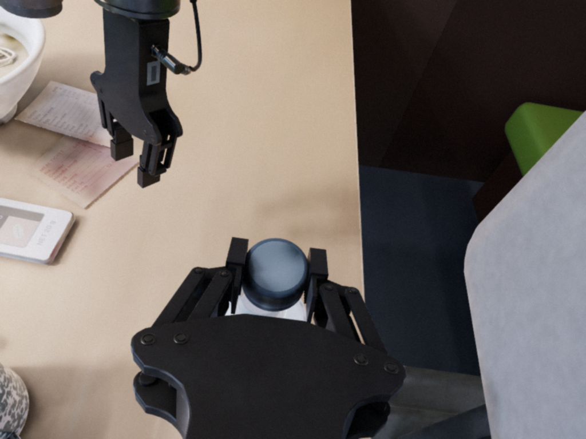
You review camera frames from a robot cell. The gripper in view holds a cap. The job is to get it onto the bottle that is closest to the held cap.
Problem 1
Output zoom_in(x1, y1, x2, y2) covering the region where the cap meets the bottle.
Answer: zoom_in(190, 240, 350, 400)
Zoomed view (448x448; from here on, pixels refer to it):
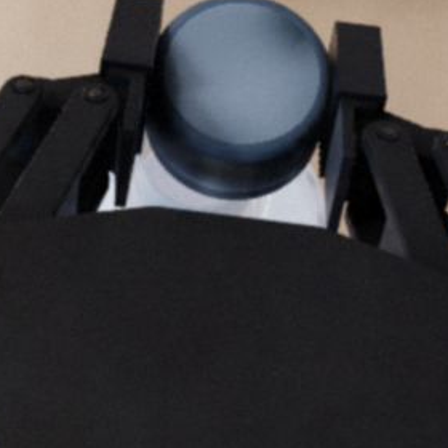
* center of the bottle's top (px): [199, 152]
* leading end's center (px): [233, 116]
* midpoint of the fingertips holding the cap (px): [242, 55]
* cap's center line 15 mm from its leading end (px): [241, 78]
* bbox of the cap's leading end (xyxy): [144, 38, 320, 201]
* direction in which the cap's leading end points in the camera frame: [-0.12, 0.54, 0.83]
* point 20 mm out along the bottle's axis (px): [209, 107]
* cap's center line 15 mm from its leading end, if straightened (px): [243, 76]

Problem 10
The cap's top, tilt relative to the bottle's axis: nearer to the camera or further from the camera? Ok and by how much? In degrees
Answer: nearer, 1.8°

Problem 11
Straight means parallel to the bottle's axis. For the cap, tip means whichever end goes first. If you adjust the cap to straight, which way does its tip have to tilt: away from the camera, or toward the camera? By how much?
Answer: Toward the camera, 1.8 degrees

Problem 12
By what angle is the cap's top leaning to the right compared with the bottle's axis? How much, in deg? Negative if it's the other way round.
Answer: -1.4

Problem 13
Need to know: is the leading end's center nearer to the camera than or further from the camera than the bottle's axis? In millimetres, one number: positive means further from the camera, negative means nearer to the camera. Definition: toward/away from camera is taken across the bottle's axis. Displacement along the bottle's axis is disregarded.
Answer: -6.1

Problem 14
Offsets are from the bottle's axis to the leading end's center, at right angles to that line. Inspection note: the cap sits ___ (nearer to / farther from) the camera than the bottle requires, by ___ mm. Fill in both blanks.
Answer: Nearer to, 6.1 mm
